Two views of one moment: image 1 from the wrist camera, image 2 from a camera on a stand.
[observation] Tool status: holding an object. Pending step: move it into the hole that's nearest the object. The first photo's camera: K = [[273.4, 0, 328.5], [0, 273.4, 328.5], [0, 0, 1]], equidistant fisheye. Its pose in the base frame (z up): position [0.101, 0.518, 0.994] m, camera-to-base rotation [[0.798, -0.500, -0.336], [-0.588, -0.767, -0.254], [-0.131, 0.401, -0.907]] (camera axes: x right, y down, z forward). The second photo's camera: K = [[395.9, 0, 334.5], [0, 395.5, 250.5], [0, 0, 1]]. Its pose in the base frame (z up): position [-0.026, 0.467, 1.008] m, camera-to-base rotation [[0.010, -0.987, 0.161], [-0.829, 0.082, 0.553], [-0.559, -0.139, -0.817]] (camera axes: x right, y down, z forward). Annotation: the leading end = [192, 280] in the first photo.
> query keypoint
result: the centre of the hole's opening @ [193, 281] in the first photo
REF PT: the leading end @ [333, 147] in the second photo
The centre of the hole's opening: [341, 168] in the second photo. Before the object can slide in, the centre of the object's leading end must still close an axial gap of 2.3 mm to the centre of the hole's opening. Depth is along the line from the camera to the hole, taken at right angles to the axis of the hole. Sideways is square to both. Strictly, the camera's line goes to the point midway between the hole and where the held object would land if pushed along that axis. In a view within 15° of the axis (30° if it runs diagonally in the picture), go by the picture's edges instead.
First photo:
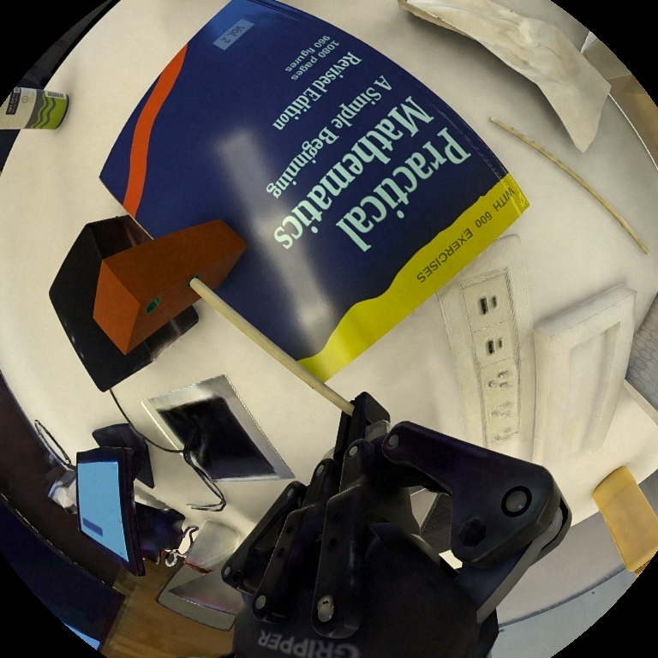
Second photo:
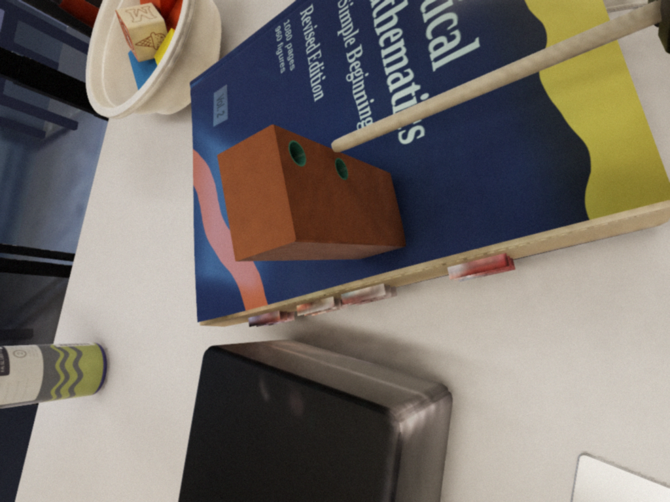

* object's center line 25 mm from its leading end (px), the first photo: [236, 319]
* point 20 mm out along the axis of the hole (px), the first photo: [223, 311]
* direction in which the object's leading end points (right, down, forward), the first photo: [-0.73, -0.64, -0.26]
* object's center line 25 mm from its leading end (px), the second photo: [401, 119]
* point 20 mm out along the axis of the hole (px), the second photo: [391, 147]
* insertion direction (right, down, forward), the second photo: [-0.82, 0.25, 0.52]
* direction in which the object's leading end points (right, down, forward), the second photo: [-0.86, 0.24, 0.45]
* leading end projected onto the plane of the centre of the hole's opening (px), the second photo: [328, 150]
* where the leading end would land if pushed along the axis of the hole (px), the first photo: [188, 277]
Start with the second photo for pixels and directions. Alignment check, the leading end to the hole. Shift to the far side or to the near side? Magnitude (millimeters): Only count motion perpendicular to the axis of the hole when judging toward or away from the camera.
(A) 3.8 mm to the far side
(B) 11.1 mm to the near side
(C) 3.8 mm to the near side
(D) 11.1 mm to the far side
A
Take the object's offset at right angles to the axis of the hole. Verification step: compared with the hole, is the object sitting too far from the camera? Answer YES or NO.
NO
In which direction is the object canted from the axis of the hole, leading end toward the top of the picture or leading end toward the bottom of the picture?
up
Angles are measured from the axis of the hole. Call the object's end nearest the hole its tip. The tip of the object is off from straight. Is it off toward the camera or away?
toward
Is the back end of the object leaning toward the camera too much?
No
